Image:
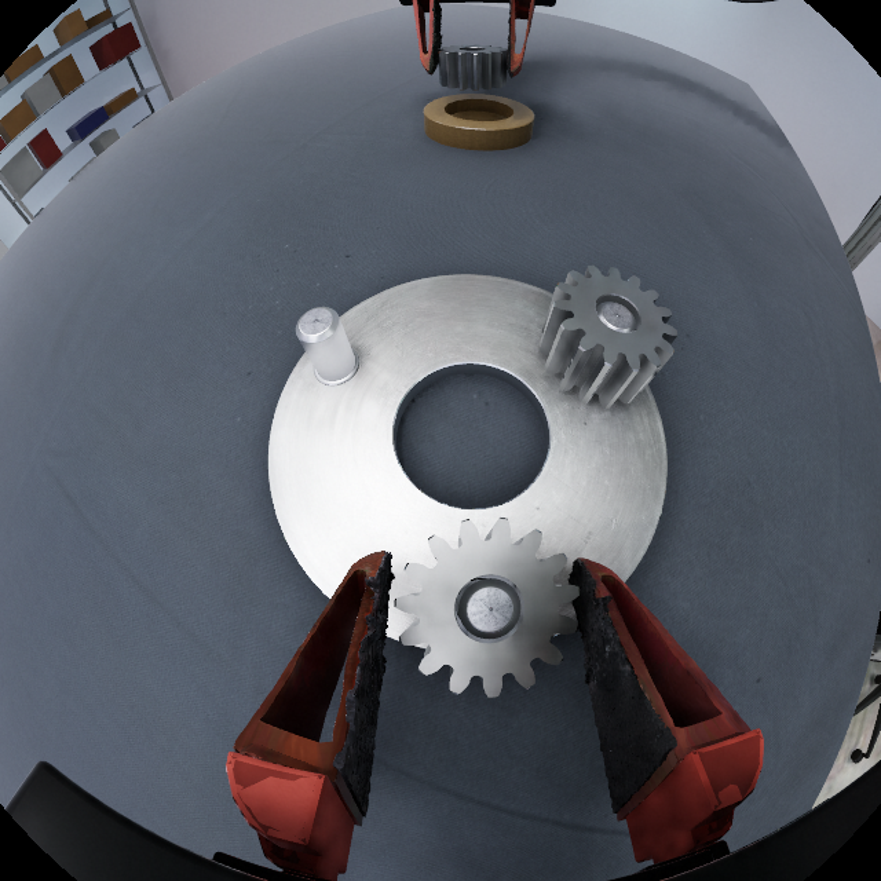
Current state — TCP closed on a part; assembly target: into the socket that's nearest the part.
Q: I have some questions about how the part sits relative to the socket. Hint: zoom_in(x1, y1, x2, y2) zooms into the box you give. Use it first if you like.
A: zoom_in(400, 30, 550, 180)
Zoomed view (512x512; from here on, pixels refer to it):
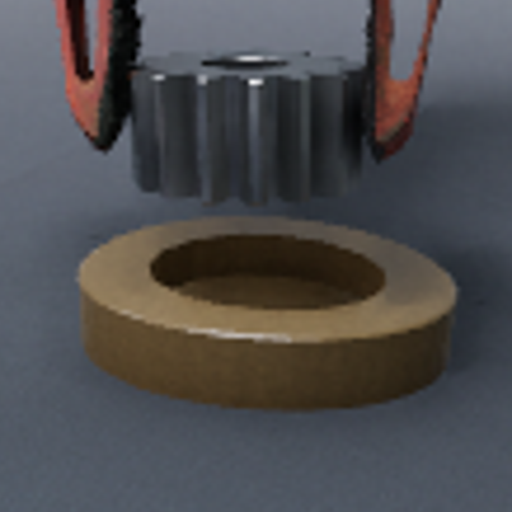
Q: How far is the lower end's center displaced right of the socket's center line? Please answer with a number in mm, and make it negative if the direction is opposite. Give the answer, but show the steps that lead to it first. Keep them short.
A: Lower end at (248, 180), socket at (268, 269)
Gap along the axis ≈ 23.9 mm
Pushed straight in, it lands at (246, 285)
Its miss has a component of 21.4 px left
Scale that way ≈ 5.08 px/mm
Offset = 21.4 / 5.08 = 4.2 mm
So: -4.2
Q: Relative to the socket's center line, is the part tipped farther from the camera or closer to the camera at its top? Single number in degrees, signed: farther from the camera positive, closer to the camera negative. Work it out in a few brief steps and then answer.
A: If it were straight, the part would be seen about 73° from end-on
It's seen about 76° from end-on
Its top leans 76 - 73 = 3° farther from the camera, so its lower end points closer to the camera
So: 3
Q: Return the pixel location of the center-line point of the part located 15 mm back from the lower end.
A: (246, 111)
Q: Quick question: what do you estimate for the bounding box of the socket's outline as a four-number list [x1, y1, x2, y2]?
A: [148, 234, 386, 310]
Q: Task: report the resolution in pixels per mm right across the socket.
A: 5.0
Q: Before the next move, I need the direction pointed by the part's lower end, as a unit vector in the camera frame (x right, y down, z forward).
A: [0.06, 0.41, 0.91]
